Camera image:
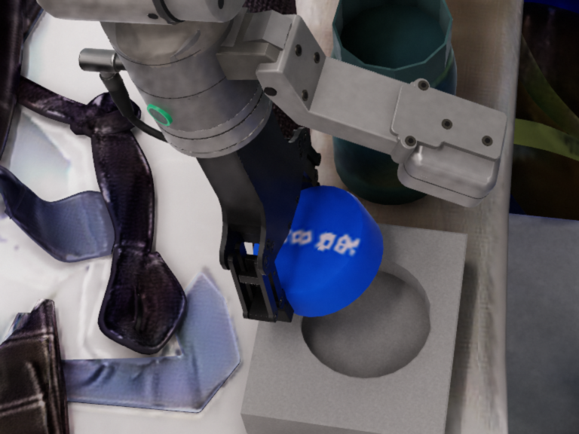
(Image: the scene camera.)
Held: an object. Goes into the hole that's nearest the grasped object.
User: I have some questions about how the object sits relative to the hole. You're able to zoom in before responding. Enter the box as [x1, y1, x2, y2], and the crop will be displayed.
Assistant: [100, 74, 460, 434]
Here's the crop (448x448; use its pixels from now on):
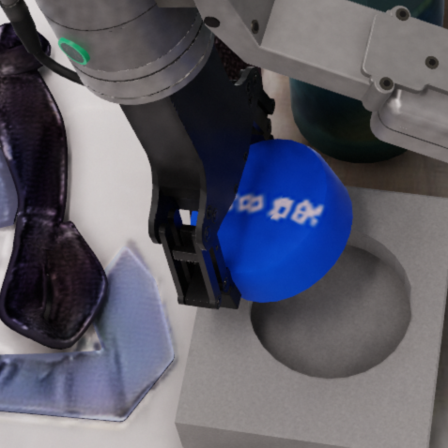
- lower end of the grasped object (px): (282, 232)
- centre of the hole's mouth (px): (330, 300)
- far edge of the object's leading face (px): (282, 168)
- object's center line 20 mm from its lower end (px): (262, 211)
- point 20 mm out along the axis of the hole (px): (329, 283)
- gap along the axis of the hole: 20.9 mm
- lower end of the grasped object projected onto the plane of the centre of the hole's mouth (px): (284, 251)
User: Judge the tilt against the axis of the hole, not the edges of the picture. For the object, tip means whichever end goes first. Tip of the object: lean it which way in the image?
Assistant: Left
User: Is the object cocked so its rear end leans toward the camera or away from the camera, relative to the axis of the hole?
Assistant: away
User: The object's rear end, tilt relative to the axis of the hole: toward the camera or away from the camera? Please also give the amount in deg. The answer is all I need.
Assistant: away, 8 deg
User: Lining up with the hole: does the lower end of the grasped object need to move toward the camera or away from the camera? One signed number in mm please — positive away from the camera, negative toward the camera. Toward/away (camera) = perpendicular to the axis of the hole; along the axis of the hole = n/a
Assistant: -27.3
